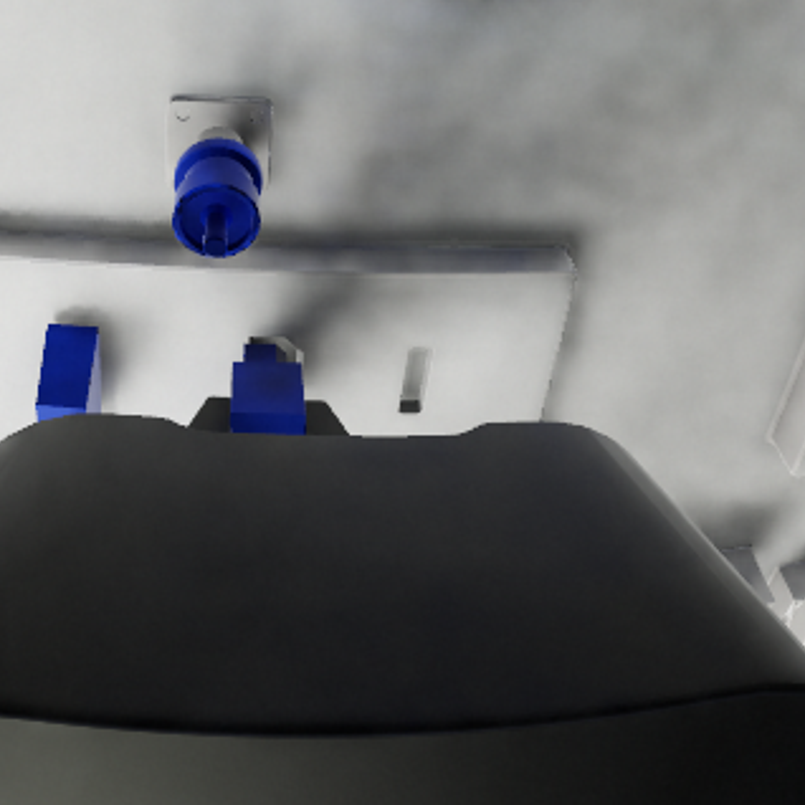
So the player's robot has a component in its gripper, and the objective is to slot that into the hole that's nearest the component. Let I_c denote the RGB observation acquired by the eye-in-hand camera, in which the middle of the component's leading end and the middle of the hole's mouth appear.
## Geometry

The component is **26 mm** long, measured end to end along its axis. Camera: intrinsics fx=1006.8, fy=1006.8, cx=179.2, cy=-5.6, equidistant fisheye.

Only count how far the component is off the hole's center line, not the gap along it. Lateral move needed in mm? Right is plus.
2 mm
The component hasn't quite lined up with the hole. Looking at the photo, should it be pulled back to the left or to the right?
It should be pulled back to the right.
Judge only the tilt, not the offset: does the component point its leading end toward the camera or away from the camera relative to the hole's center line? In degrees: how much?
8° away
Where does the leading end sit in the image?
(263, 381)
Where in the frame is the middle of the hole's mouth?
(273, 376)
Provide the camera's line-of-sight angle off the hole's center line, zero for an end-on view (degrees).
40
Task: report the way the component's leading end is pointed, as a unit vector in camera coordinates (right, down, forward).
[0.06, -0.18, 0.98]
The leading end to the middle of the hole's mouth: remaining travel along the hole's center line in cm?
0.1 cm
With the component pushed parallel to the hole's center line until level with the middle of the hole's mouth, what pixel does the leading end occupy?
(263, 376)
